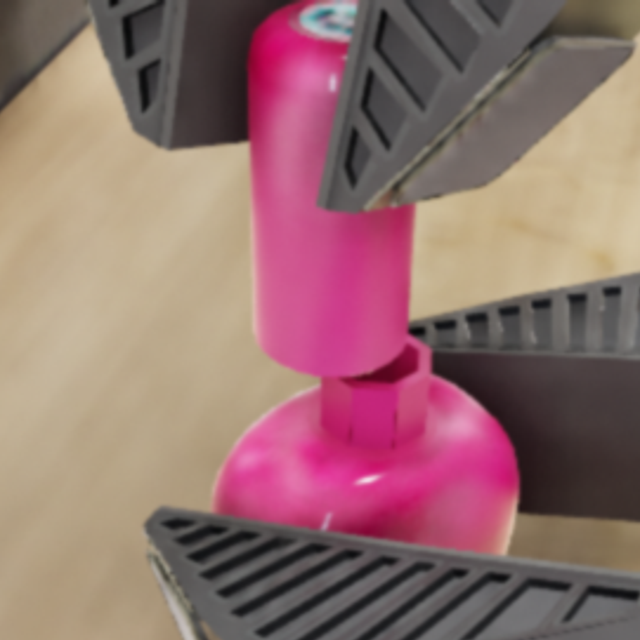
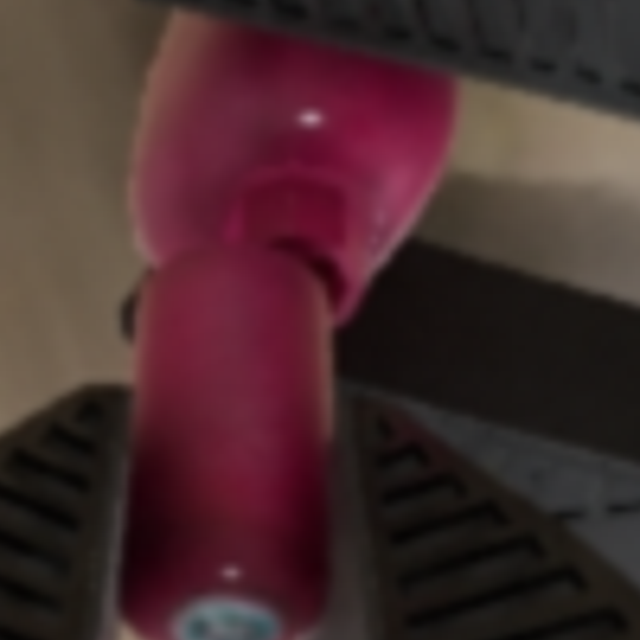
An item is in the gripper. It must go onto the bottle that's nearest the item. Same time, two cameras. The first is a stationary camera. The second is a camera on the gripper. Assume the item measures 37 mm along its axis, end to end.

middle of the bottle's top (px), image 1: (377, 357)
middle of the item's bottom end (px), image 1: (331, 334)
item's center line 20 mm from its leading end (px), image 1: (334, 177)
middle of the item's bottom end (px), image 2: (232, 306)
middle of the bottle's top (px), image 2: (294, 289)
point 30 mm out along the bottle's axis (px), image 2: (292, 540)
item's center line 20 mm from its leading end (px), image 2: (227, 470)
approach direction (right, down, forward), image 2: [0.11, -0.55, 0.83]
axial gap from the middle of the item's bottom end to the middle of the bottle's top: 1.6 mm
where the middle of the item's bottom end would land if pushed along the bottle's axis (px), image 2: (233, 294)
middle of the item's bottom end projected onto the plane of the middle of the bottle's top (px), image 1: (330, 346)
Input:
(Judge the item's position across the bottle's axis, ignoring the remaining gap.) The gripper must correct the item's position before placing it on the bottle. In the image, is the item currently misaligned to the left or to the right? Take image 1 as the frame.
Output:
To the left
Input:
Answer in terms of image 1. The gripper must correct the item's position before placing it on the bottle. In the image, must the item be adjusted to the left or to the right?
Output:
To the right
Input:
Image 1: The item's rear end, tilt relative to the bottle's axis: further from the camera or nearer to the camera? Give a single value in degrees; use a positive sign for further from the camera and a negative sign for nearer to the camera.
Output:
-1.1
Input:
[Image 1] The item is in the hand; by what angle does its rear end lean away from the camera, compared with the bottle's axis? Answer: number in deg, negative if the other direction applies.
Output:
-1.1
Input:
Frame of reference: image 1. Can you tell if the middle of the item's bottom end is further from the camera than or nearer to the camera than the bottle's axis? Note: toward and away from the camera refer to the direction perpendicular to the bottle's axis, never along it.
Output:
further
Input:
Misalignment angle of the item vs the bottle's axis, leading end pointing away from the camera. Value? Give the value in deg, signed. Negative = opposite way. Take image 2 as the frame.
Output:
-1.0
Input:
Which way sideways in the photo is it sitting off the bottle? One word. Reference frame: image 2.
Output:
left
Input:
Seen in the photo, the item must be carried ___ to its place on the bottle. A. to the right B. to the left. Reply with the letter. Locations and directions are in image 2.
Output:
A
